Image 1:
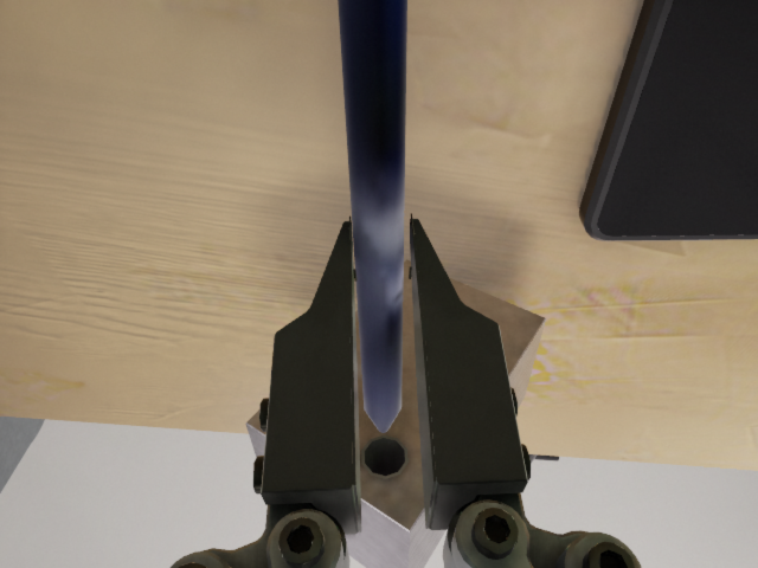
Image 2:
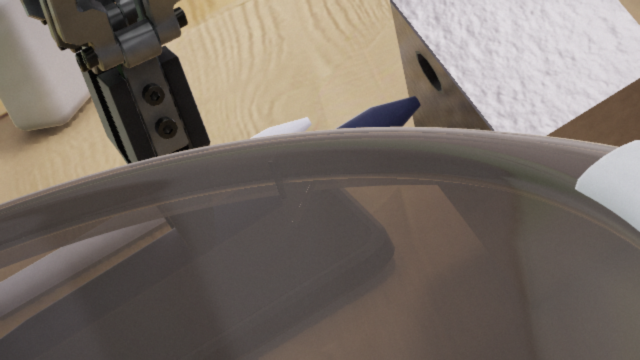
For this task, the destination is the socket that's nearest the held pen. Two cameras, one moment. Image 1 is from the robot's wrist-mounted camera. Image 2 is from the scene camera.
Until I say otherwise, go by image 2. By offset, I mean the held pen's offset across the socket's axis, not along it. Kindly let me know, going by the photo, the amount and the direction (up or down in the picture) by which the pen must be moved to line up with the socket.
Up, 5.0 mm
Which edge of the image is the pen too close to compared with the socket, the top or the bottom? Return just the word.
bottom
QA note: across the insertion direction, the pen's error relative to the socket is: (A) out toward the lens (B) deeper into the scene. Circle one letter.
B
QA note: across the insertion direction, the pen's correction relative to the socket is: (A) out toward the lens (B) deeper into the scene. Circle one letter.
A
